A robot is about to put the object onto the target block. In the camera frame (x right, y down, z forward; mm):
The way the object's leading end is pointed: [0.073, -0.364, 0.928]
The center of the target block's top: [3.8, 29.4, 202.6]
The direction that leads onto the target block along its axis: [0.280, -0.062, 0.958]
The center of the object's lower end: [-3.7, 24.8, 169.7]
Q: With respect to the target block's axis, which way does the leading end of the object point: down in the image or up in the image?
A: Up
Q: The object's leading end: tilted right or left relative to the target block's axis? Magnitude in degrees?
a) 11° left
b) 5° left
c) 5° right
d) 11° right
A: a
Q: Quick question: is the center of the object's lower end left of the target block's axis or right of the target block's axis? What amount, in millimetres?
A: Right, 1.9 mm
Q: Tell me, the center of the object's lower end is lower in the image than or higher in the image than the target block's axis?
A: Higher
